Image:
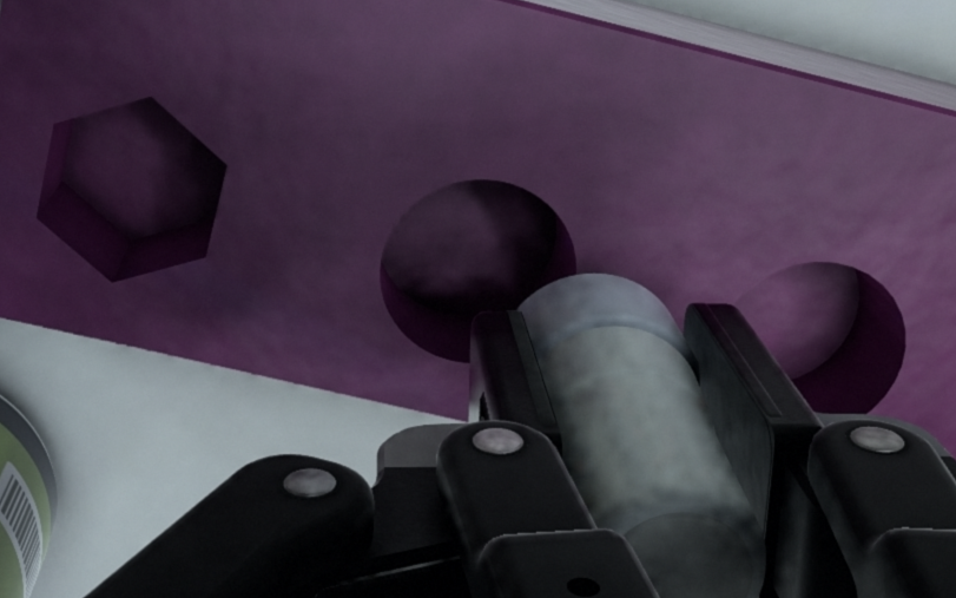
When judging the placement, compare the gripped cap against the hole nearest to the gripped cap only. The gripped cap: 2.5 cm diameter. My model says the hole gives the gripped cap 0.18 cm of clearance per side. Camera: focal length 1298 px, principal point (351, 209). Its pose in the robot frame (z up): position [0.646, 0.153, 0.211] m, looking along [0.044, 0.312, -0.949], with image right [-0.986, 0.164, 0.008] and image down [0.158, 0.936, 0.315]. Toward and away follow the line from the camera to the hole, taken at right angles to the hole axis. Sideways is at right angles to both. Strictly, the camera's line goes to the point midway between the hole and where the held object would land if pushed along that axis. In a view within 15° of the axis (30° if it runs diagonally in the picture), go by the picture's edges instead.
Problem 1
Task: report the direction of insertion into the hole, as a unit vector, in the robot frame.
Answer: [0.00, 0.00, -1.00]

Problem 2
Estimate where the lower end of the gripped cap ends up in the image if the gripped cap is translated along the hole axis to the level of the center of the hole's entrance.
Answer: (570, 316)

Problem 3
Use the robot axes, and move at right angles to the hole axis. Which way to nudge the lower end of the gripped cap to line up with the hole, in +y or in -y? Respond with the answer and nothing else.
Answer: -y

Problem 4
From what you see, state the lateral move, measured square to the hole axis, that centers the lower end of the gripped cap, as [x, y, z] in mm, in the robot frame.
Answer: [12.6, -9.0, 0.0]

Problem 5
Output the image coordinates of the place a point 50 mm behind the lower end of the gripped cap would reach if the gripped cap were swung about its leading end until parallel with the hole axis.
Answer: (678, 566)

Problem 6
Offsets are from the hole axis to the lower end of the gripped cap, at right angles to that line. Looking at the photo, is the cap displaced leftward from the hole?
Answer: No

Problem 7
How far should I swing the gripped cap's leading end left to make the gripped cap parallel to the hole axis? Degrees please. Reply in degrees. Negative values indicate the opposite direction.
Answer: 1

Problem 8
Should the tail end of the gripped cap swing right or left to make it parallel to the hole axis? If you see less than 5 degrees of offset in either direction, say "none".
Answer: none

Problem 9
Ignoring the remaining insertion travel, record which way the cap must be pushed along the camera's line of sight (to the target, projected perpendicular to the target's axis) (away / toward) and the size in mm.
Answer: Toward, 11.3 mm

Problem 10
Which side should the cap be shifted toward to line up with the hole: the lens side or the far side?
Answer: the lens side

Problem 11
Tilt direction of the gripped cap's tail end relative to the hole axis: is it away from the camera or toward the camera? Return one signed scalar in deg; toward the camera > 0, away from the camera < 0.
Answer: 0

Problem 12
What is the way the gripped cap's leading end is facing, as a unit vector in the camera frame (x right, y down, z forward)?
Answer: [0.00, -0.32, 0.95]

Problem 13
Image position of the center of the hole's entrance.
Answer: (478, 273)

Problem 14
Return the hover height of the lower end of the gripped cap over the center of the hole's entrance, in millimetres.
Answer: 13.9 mm

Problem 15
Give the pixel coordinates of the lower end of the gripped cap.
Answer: (587, 356)

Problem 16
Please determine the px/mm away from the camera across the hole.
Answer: 6.4

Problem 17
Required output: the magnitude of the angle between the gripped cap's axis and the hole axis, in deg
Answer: 1 degree
